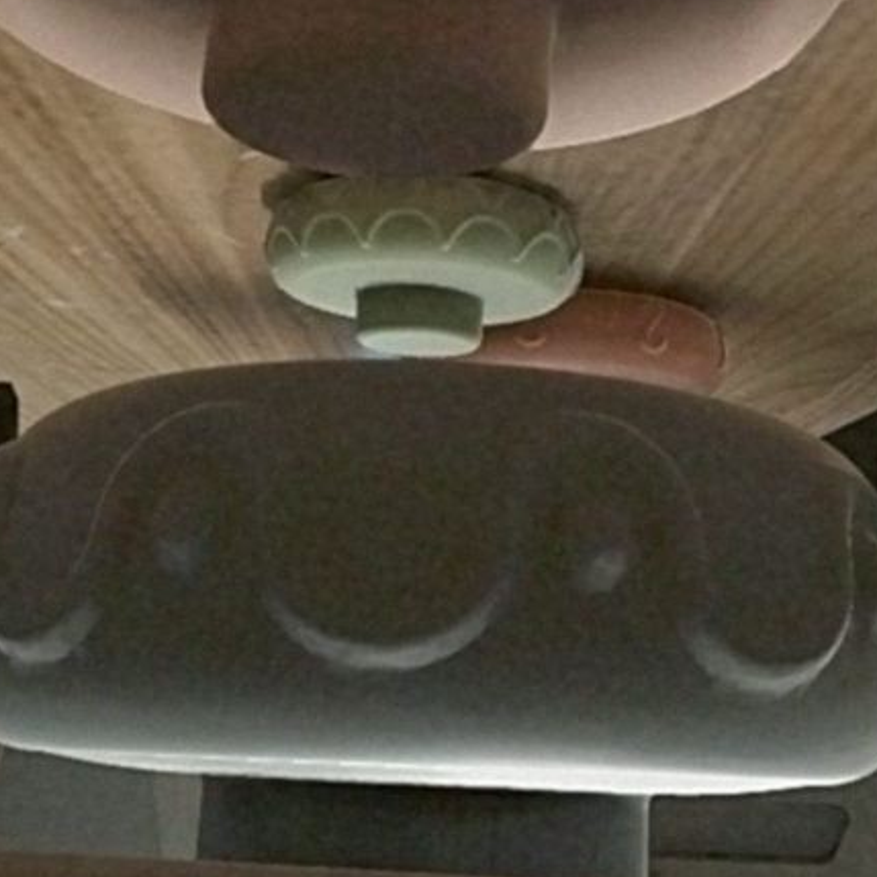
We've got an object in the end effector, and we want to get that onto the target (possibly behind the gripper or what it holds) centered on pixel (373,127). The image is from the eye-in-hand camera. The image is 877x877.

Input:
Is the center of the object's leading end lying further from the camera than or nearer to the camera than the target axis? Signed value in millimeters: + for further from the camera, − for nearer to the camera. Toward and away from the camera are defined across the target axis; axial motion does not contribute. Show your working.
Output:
Leading end at [442, 458], target at [373, 127]
Gap along the axis ≈ 21.2 mm
Pushed straight on, it lands at [458, 164]
Its miss has a component of 31.2 px further from the camera
Scale that way ≈ 4.54 px/mm
Offset = 31.2 / 4.54 = 6.9 mm
Answer: 6.9
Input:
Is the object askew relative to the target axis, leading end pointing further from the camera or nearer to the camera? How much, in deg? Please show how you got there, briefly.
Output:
If it were straight, the object would be seen about 84° from end-on
It's seen about 79° from end-on
Its rear end leans 84 - 79 = 5° nearer to the camera, so its leading end points further from the camera
Answer: 5° further
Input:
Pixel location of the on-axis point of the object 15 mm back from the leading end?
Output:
[429, 721]
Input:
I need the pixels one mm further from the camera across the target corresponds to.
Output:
4.9
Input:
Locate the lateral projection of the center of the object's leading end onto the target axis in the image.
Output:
[343, 440]
